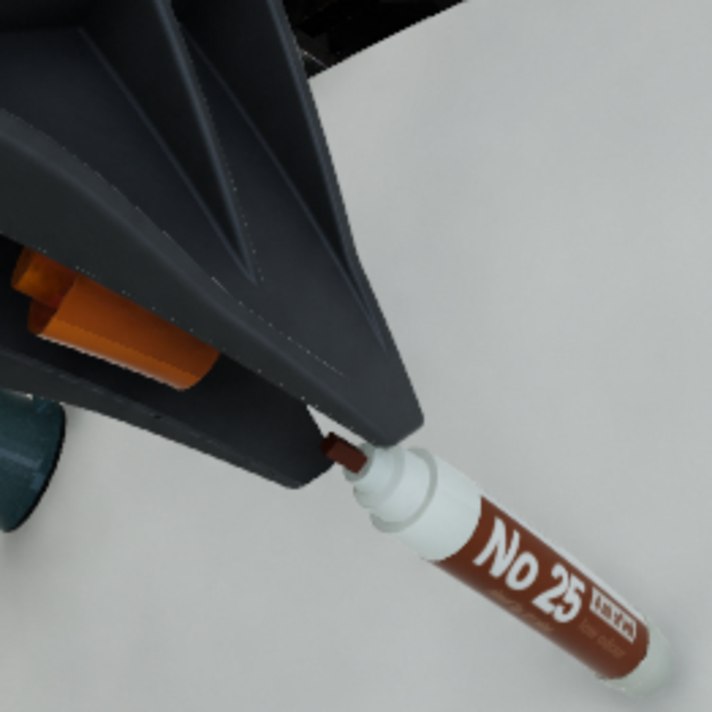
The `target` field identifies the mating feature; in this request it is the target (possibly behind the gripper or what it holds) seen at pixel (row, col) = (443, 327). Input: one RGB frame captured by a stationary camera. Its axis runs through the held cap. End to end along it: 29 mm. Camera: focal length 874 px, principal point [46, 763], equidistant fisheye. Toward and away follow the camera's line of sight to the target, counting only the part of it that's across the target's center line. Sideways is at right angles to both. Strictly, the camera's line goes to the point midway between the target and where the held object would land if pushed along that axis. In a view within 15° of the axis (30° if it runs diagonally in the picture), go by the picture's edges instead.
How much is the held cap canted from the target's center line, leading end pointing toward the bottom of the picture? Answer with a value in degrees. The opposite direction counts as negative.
0
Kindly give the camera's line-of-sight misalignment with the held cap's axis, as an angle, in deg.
66
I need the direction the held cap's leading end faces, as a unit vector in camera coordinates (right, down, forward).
[0.88, 0.24, 0.42]
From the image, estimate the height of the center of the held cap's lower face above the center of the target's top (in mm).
28.3
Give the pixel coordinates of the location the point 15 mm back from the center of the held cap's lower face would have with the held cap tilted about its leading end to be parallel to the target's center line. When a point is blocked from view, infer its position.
[113, 298]
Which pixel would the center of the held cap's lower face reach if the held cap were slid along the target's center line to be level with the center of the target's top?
[341, 426]
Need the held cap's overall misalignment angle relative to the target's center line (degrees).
0
